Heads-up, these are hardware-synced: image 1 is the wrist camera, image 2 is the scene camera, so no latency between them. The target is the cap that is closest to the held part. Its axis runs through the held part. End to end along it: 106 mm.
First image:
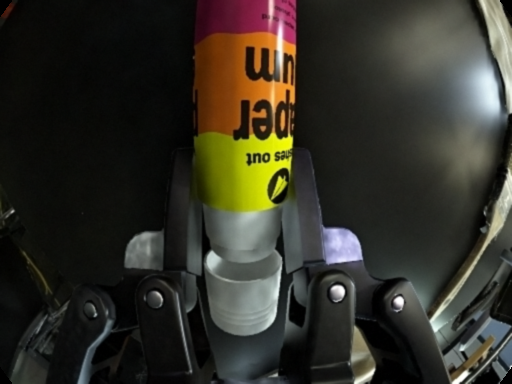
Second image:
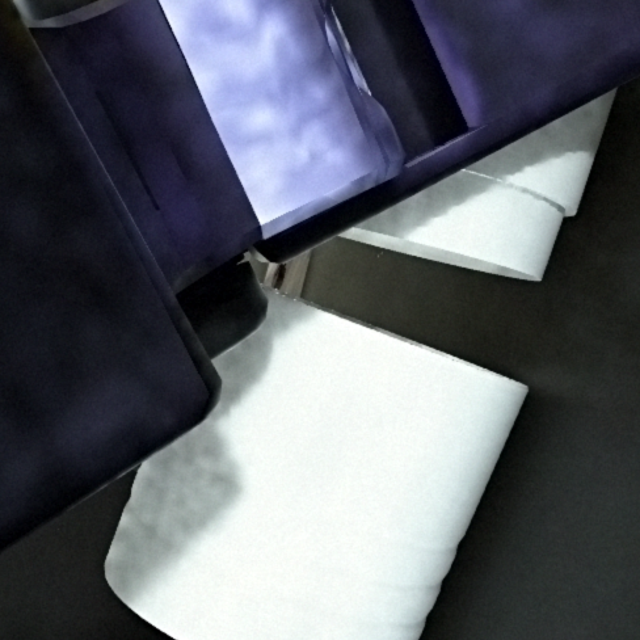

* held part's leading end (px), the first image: [243, 242]
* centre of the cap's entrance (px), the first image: [242, 258]
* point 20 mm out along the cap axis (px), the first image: [242, 210]
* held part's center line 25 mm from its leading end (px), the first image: [243, 178]
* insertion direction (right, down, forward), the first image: [-0.02, 0.96, 0.27]
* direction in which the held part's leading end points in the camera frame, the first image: [-0.02, 0.93, 0.37]
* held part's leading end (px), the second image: [402, 252]
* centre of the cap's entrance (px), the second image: [368, 325]
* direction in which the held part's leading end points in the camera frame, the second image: [-0.24, 0.95, 0.22]
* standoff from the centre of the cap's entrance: 7.0 mm
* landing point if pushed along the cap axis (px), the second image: [372, 327]
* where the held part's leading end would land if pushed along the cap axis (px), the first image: [243, 258]
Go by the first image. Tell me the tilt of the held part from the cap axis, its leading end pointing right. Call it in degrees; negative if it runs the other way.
0.4
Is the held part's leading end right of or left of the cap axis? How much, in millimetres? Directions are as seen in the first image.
0.2 mm right
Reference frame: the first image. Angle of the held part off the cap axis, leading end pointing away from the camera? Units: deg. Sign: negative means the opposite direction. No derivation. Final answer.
6.2
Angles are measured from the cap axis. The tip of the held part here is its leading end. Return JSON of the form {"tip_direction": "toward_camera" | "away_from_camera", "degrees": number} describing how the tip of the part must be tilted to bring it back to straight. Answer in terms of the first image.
{"tip_direction": "toward_camera", "degrees": 6.2}
